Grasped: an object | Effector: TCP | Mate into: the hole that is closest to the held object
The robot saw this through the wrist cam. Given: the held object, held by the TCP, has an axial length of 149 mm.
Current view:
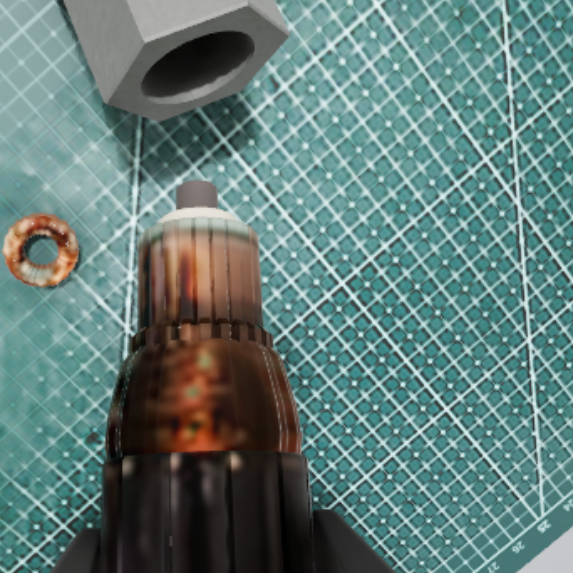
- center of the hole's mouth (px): (198, 69)
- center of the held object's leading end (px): (196, 187)
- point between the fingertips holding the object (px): (206, 552)
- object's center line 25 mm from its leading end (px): (201, 337)
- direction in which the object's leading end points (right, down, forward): [-0.03, -0.95, 0.31]
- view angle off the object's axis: 65 degrees

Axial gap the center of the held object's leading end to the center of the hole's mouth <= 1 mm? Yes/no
no
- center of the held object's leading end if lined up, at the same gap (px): (241, 170)
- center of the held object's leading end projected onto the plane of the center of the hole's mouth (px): (154, 86)
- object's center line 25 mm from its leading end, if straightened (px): (255, 329)

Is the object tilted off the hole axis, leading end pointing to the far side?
yes

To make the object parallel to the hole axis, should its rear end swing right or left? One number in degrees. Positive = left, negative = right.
-18

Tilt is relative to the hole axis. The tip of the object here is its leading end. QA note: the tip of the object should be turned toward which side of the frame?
Left

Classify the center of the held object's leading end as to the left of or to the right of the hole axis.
left

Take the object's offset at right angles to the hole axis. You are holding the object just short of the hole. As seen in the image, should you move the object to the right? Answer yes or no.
Yes
